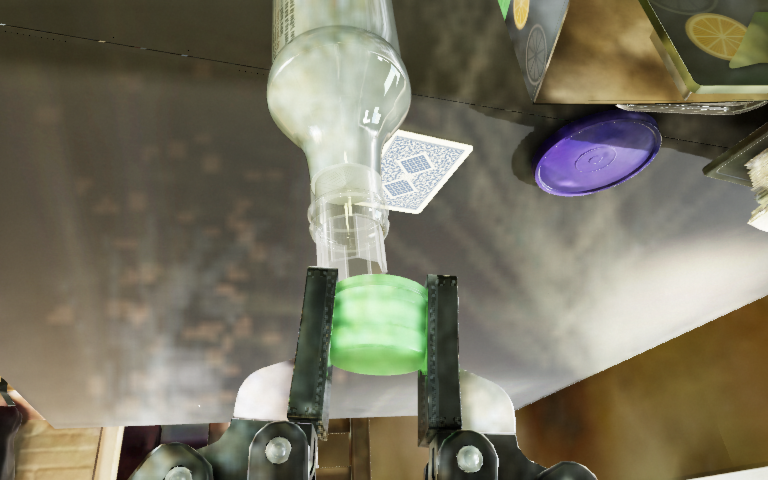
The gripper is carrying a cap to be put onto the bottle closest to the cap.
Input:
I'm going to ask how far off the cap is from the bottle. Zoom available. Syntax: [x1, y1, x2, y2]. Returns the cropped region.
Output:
[260, 160, 510, 410]
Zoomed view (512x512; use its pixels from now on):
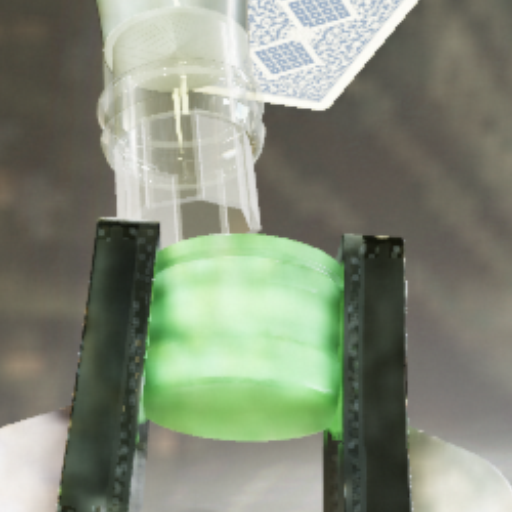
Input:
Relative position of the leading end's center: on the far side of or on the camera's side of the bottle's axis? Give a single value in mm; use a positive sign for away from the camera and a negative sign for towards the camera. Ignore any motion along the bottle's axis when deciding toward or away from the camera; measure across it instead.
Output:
-12
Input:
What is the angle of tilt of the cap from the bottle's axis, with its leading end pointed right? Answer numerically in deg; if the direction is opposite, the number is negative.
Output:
8
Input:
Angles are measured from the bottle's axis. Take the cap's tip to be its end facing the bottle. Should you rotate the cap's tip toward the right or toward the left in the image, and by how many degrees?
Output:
Toward the left, 8°
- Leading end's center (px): (245, 276)
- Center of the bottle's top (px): (190, 229)
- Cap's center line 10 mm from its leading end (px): (242, 352)
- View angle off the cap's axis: 66°
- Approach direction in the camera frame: [-0.10, -0.86, 0.49]
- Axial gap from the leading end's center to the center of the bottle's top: 13 mm
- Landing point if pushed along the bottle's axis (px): (236, 183)
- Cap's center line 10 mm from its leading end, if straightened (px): (253, 352)
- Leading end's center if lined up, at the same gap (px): (197, 317)
